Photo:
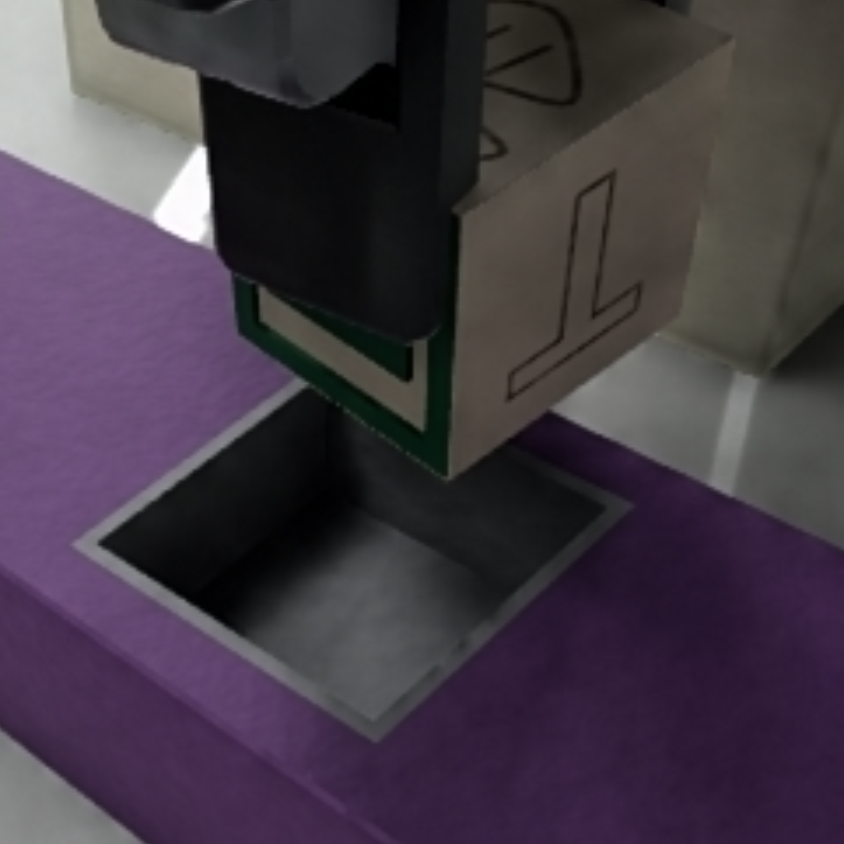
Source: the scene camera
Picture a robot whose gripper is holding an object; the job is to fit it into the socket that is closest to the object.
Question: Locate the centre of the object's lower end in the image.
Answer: [451, 326]
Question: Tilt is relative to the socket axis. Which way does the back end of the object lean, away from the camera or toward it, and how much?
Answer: Toward the camera, 5 degrees.
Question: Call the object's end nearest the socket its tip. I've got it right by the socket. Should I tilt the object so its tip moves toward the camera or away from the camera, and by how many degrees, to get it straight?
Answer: Tip toward the camera, 5°
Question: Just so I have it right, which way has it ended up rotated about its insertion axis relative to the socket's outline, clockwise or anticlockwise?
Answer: Clockwise
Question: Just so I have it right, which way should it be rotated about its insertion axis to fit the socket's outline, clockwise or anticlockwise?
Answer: Anticlockwise
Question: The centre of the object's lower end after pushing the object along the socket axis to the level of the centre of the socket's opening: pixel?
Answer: [441, 414]
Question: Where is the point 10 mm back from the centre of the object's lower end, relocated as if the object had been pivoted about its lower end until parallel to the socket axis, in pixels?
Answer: [460, 237]
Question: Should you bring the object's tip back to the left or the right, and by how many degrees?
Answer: The left, 2°
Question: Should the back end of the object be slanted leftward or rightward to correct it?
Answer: It should be slanted rightward.
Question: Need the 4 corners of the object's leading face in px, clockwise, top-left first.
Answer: [236, 334], [454, 192], [678, 319], [446, 485]
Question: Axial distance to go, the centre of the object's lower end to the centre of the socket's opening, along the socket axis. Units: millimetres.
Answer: 10.9 mm
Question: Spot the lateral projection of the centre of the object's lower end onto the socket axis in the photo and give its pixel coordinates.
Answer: [353, 438]
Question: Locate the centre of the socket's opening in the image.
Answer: [348, 525]
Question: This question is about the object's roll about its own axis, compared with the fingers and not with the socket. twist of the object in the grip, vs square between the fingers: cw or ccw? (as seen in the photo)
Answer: cw
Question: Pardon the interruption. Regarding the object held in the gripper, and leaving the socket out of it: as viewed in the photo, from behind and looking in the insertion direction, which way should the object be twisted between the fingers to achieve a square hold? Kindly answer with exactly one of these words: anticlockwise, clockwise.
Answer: anticlockwise
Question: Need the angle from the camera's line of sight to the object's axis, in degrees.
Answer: 49°
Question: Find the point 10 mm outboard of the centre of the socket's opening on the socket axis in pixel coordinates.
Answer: [352, 446]
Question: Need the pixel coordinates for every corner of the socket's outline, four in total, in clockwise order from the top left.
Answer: [95, 543], [330, 367], [608, 507], [371, 723]
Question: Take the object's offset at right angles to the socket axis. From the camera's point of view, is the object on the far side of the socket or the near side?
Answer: The far side
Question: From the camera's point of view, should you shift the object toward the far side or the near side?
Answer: The near side
